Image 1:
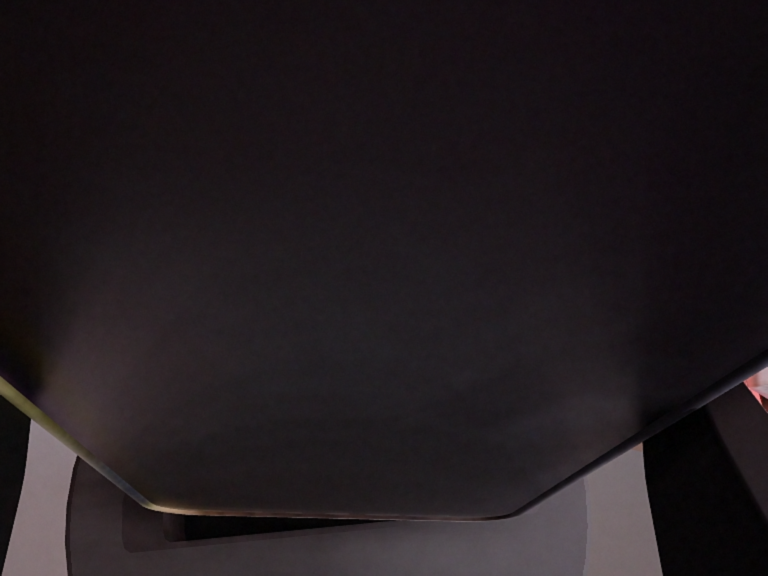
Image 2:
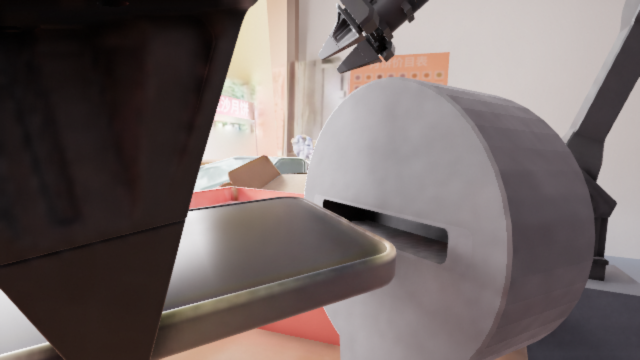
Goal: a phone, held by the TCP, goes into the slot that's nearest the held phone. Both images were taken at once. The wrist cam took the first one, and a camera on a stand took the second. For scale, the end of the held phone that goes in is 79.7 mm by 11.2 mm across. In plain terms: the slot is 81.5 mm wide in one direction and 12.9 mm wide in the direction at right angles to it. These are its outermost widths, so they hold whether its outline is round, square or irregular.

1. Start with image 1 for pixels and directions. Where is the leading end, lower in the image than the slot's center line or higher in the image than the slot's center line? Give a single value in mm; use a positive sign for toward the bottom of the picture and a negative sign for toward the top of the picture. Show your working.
Leading end at (335, 494), slot at (336, 498)
Gap along the axis ≈ 15.6 mm
Pushed straight in, it lands at (333, 499)
Its miss has a component of 1.3 px toward the bottom of the picture
Scale that way ≈ 4.32 px/mm
Offset = 1.3 / 4.32 = 0.3 mm
So: 0.3

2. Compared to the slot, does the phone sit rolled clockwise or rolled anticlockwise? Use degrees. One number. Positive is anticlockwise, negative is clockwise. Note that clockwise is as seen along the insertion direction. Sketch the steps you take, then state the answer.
Across its leading end, its midline runs from (181, 490) to (484, 498)
Matched to the slot, that would run from (179, 508) to (483, 481)
So it's rolled about 7° clockwise
So: -7

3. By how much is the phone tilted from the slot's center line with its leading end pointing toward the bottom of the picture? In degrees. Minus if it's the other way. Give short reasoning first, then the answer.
Leading end at (335, 494)
50 mm back along its center line: (343, 438)
If it were straight, that would be at (341, 471)
The difference has a component of 33.5 px toward the top of the picture
At about 6.47 px/mm, that's 33.5 / 6.47 = 5.2 mm
Its tail end leans asin(5.2 / 50) = 6° that way, so its leading end points toward the bottom of the picture
So: 6
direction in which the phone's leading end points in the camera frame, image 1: [-0.08, 0.43, 0.90]
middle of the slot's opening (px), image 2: (371, 225)
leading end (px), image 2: (342, 227)
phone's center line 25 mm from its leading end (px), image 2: (287, 238)
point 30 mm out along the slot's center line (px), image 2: (311, 230)
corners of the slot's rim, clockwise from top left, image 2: (323, 198), (448, 229), (446, 266), (322, 222)
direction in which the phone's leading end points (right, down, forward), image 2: [0.86, -0.10, 0.50]
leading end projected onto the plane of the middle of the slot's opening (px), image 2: (372, 225)

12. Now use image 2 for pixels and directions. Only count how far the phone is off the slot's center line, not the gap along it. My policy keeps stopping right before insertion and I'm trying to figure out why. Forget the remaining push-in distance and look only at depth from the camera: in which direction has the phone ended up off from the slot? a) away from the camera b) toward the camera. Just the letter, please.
b
